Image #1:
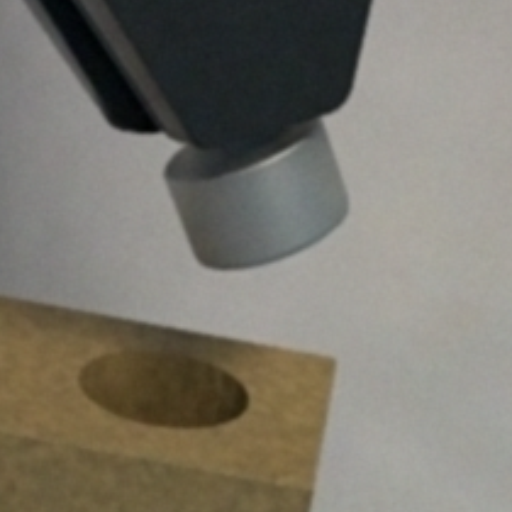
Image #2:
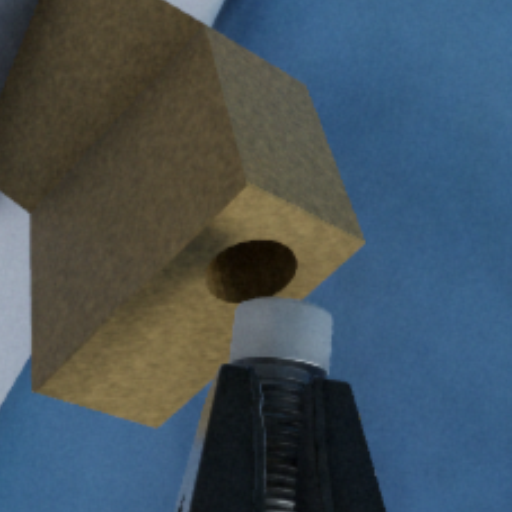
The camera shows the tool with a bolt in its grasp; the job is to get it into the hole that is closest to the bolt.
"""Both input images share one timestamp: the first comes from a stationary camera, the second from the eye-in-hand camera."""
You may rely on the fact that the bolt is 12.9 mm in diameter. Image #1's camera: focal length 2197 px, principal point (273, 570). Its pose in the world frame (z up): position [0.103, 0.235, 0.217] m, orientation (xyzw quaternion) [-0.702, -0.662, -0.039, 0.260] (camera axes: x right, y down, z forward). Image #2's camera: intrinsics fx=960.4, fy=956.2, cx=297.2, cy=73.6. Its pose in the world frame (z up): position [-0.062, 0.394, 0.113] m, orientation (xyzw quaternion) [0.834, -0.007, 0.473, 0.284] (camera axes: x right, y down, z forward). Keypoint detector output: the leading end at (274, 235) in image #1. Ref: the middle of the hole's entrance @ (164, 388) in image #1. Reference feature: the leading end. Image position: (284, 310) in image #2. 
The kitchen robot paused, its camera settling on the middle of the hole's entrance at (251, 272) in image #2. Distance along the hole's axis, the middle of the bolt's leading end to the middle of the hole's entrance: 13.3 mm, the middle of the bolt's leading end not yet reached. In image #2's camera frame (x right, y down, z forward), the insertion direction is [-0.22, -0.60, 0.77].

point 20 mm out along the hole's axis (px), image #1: (199, 151)
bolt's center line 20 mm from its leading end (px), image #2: (268, 470)
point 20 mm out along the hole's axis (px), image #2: (279, 387)
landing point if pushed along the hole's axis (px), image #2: (264, 237)
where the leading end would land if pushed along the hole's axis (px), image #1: (248, 387)

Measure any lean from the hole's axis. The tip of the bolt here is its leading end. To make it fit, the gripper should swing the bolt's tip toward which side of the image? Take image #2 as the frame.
Left

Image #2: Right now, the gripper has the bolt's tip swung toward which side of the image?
Right

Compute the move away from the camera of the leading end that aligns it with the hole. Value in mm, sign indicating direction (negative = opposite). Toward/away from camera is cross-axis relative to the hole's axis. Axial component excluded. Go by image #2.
6.5

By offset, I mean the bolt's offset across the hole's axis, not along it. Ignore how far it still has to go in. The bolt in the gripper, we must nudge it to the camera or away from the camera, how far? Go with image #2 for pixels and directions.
Away from the camera, 6.5 mm.

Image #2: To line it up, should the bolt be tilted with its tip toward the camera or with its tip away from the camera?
Tilt it 20° with its tip away from the camera.

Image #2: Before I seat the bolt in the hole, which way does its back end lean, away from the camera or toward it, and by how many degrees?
Away from the camera, by 20 degrees.

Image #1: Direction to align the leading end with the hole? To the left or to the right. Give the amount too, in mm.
left, 6.7 mm

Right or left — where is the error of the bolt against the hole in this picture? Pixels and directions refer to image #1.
Right
